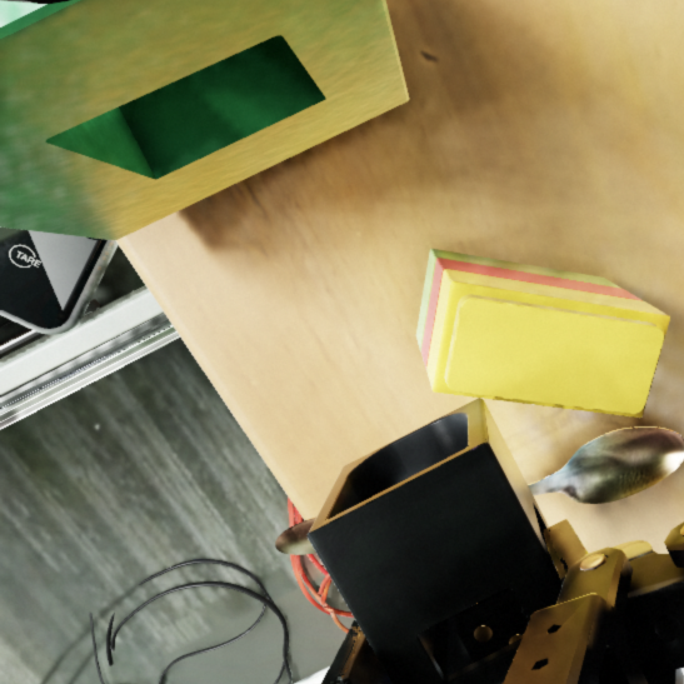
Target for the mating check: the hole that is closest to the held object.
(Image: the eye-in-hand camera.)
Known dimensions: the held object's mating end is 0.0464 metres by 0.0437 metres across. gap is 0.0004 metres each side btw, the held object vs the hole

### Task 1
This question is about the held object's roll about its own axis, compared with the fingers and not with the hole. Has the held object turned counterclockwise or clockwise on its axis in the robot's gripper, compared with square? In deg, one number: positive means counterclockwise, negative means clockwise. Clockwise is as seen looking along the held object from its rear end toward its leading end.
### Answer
+2

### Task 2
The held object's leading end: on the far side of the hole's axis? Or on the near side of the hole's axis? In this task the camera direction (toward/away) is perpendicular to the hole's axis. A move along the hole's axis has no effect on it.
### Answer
Far side

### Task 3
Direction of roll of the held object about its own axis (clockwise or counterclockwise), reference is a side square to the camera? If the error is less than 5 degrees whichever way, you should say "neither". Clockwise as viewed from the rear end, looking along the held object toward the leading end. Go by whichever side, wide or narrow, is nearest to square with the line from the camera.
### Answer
Counterclockwise

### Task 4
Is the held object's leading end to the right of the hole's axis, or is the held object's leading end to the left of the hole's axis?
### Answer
Right

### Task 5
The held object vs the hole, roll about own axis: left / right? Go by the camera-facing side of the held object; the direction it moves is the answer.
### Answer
Left

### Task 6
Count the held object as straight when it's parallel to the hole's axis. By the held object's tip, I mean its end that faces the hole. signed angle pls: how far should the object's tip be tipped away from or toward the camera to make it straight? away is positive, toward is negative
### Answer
+2°

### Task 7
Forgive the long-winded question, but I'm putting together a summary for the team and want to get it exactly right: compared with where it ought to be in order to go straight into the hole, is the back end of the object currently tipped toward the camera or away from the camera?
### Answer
Away

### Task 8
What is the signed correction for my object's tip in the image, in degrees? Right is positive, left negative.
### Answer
3°

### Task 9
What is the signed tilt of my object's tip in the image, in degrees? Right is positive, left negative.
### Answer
-3°
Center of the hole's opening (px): (207, 116)
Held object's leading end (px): (403, 457)
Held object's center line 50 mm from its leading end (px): (496, 624)
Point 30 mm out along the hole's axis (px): (275, 253)
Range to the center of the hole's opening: 16.2 cm
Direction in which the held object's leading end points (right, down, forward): [-0.45, -0.87, -0.20]
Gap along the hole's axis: 84 mm
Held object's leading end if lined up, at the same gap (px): (388, 478)
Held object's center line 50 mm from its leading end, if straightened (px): (490, 631)
